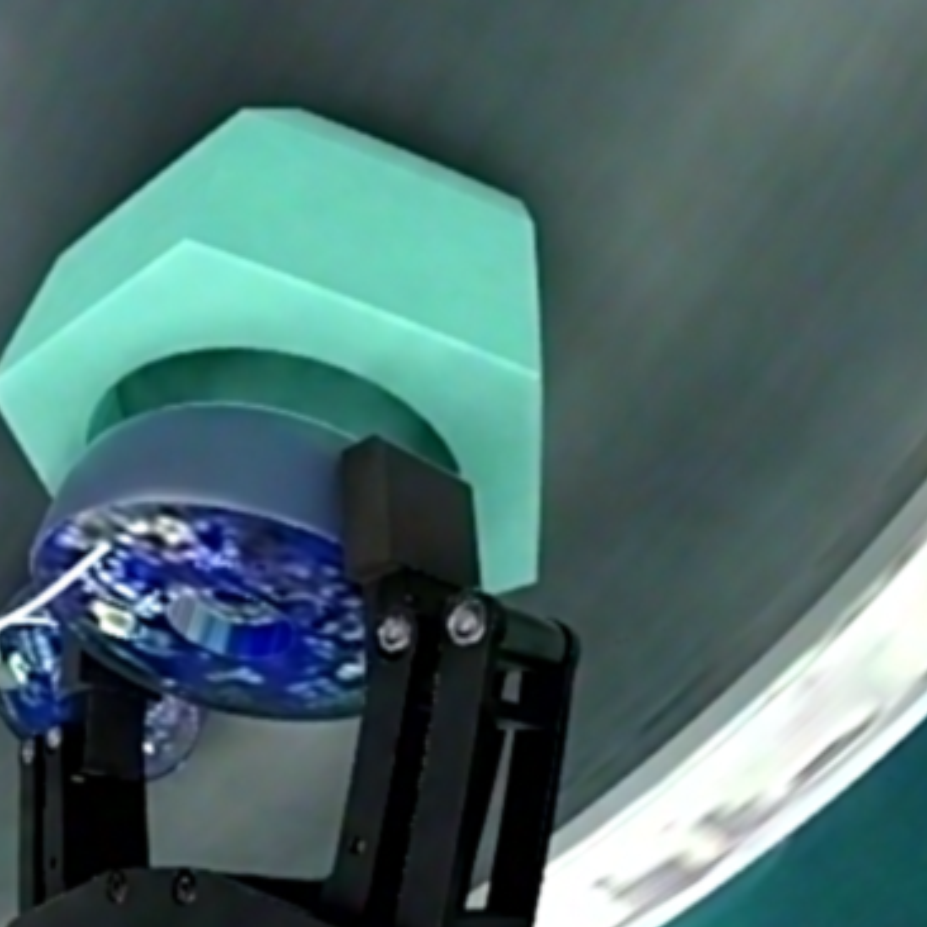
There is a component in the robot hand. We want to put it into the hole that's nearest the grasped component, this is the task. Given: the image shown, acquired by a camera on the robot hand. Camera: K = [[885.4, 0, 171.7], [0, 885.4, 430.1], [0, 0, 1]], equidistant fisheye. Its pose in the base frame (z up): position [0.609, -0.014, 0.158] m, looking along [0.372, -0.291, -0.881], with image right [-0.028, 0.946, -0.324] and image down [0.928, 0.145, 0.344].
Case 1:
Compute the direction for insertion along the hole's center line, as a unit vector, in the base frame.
[-0.46, -0.04, -0.89]
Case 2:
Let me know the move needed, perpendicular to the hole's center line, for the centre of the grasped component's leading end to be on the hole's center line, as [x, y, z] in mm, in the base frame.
[0.1, 0.7, -0.1]
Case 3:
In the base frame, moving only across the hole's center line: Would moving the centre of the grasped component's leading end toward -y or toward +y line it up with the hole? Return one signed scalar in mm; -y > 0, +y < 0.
-0.7
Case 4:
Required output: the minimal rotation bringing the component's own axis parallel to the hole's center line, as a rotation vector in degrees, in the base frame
[0, 1, 0]
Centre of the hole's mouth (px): (270, 491)
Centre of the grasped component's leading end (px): (257, 526)
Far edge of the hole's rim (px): (245, 586)
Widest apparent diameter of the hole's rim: 386 px
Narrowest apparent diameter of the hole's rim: 236 px
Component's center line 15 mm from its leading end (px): (237, 602)
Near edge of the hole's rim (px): (305, 355)
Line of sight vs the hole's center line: 53.4 deg
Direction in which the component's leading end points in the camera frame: [0.27, -0.73, 0.63]
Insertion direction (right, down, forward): [0.26, -0.74, 0.62]
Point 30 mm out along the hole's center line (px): (231, 643)
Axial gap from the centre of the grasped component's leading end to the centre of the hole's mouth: 7.8 mm
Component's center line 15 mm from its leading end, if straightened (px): (237, 603)
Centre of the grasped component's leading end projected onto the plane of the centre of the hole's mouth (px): (266, 490)
